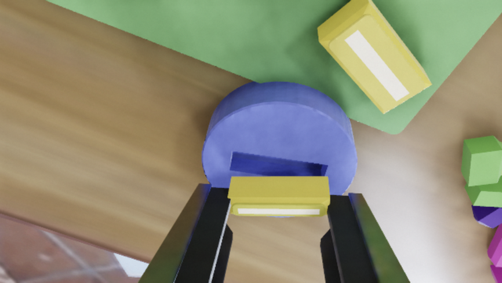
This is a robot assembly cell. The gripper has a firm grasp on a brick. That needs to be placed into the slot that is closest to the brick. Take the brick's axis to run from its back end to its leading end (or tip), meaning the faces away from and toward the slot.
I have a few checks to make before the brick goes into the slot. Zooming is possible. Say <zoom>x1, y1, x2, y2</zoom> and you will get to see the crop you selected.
<zoom>180, 70, 370, 260</zoom>
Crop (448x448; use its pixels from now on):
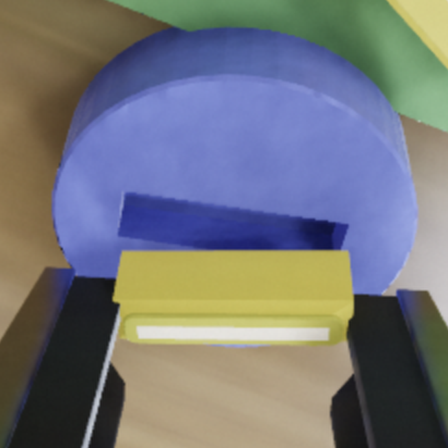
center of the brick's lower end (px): x=234, y=270
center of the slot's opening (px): x=231, y=230
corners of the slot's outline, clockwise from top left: x=122, y=191, x=349, y=224, x=334, y=267, x=117, y=236
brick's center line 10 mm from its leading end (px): x=232, y=323
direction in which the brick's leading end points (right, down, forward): [0.09, -0.62, 0.78]
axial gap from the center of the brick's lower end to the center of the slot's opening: 6.1 mm
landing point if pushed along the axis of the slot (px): x=235, y=241

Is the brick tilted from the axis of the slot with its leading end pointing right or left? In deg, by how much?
right, 0.2°

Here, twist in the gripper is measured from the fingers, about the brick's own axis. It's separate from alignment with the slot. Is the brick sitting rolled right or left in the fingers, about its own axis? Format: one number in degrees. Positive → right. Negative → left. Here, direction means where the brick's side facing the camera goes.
-5.1

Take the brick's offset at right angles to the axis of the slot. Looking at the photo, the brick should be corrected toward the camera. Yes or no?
Yes

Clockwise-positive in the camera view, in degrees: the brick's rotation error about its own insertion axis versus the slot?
-11.8°

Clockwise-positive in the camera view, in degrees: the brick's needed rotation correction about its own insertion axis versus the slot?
11.8°
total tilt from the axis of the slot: 1.1°
